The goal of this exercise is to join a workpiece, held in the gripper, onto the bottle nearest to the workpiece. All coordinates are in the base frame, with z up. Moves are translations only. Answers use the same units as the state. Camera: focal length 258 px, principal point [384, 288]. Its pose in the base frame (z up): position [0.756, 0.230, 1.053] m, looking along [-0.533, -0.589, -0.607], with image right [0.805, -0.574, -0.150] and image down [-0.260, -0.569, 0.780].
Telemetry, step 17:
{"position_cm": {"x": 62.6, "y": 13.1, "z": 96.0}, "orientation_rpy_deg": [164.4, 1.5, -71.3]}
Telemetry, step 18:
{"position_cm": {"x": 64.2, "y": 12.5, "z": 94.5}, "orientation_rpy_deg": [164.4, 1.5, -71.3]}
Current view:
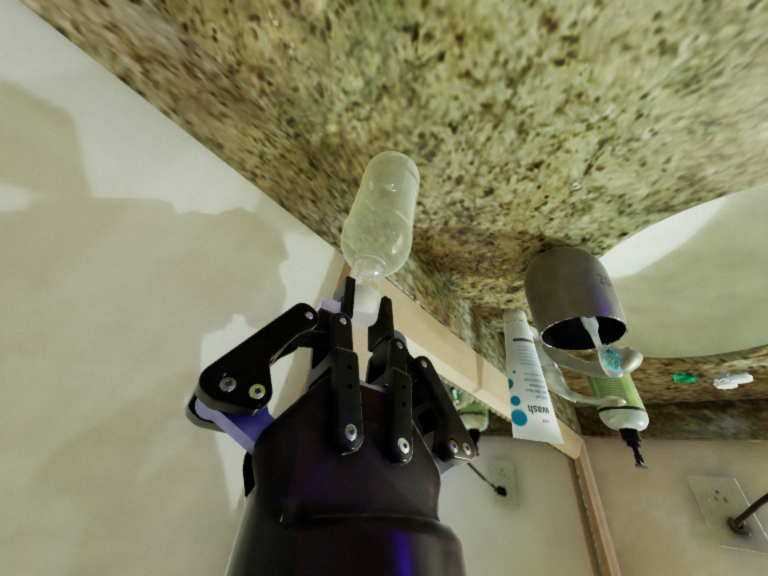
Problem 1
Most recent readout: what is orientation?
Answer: [164.4, 1.5, -71.3]

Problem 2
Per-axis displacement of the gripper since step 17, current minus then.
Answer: {"x": 1.6, "y": -0.6, "z": -1.5}

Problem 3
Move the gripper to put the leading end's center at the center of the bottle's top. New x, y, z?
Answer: {"x": 64.5, "y": 12.7, "z": 93.7}
